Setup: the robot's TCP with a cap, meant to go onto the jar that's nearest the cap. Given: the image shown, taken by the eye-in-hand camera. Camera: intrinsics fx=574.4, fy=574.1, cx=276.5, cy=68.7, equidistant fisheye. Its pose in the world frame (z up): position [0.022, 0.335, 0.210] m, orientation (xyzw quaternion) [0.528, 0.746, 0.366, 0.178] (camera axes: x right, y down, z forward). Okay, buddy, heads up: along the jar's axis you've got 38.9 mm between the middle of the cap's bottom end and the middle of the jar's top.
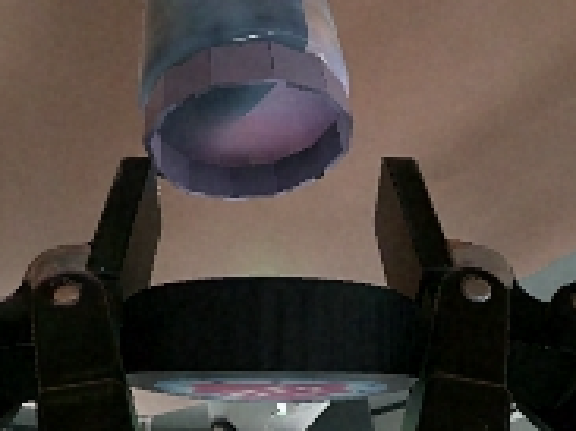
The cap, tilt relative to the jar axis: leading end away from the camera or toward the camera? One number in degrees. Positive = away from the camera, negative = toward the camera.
-4
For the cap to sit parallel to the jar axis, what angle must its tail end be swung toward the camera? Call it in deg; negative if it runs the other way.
+4
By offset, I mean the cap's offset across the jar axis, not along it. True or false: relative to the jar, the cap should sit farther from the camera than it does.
True
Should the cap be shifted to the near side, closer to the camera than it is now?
No
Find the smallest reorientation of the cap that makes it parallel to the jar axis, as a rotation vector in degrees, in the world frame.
[-5, -7, 0]
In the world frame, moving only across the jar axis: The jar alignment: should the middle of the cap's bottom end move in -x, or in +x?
+x
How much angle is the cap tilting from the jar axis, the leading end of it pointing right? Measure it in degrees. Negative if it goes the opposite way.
+7
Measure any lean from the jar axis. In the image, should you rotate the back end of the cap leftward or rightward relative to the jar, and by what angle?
Rightward, 7°
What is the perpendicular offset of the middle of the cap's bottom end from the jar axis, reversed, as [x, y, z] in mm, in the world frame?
[2.3, 1.1, 0.0]
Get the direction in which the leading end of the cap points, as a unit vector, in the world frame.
[-0.12, 0.09, -0.99]
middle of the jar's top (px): [250, 148]
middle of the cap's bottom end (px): [270, 317]
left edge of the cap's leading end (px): [127, 312]
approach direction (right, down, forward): [-0.12, -0.73, 0.67]
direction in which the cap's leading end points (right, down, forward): [0.00, -0.79, 0.61]
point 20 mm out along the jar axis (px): [260, 230]
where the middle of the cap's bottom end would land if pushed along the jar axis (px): [249, 141]
